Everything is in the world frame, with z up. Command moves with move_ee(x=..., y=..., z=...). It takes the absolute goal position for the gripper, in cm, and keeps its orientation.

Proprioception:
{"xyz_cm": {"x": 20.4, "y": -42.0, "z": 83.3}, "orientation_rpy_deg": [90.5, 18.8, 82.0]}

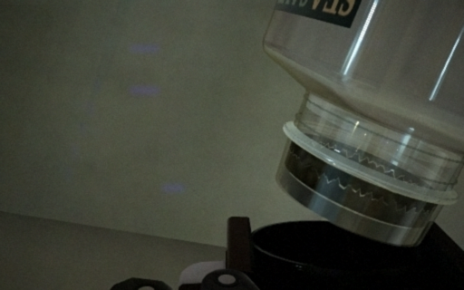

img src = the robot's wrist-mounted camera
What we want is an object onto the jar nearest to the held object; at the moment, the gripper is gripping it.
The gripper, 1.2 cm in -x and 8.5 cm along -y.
move_ee(x=19.2, y=-50.5, z=83.3)
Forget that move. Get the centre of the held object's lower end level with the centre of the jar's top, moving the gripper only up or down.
move_ee(x=20.4, y=-42.0, z=82.3)
